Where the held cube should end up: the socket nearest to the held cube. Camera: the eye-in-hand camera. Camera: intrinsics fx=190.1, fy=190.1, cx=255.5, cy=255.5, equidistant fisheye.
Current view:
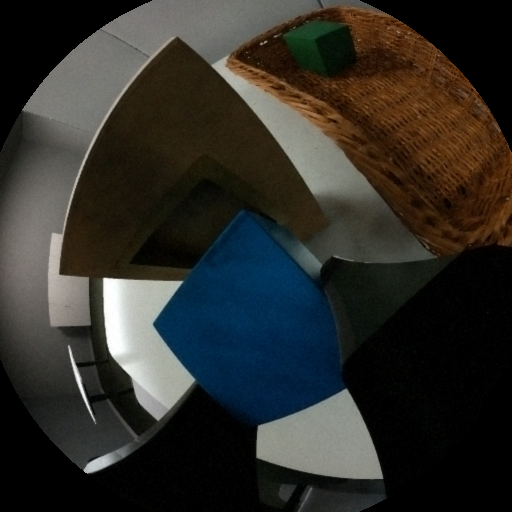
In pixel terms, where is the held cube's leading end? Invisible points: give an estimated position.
(226, 268)

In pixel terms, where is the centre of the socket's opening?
(206, 240)

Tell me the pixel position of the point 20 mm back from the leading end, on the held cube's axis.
(262, 308)

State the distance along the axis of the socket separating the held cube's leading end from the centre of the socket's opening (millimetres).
18

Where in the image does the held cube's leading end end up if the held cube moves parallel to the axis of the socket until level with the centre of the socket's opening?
(212, 229)

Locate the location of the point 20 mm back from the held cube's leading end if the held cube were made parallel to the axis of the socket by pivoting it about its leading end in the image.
(246, 318)

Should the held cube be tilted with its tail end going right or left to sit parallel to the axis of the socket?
Left

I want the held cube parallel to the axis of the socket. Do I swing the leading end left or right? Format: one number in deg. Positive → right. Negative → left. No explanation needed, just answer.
19

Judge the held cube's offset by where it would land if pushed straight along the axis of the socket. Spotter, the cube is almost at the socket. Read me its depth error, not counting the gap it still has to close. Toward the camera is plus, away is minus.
+8 mm

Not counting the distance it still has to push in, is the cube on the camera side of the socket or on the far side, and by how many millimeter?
On the camera side, 8 mm.

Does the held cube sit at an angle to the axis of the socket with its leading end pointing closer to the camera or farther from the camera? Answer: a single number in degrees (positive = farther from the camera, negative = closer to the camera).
-3

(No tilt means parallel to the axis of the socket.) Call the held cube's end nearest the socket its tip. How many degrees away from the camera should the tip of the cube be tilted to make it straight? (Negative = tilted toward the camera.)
3°

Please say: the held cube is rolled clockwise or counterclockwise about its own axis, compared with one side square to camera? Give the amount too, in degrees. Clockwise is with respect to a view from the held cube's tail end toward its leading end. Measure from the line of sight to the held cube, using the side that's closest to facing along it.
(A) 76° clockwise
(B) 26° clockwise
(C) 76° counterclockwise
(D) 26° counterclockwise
D

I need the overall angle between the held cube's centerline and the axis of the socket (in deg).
20
